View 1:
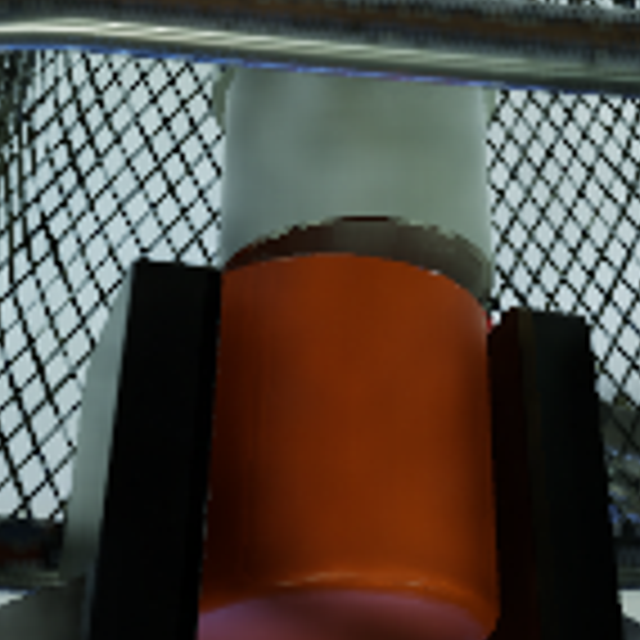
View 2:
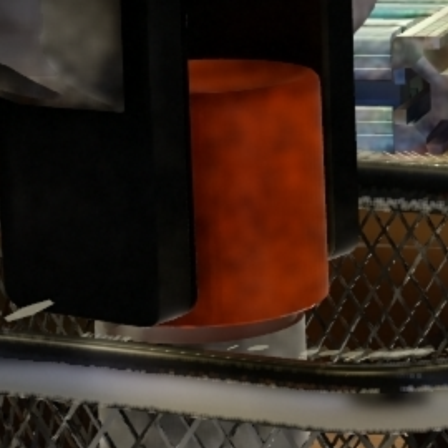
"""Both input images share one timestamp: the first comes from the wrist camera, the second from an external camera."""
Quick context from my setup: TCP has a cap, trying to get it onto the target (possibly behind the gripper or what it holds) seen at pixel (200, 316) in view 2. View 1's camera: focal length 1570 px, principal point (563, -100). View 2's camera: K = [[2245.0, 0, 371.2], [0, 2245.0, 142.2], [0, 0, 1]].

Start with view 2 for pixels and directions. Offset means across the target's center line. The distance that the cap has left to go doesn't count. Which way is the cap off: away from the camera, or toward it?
toward
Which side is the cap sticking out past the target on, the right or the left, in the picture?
right
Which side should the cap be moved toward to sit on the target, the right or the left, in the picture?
left
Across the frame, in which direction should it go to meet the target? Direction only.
left
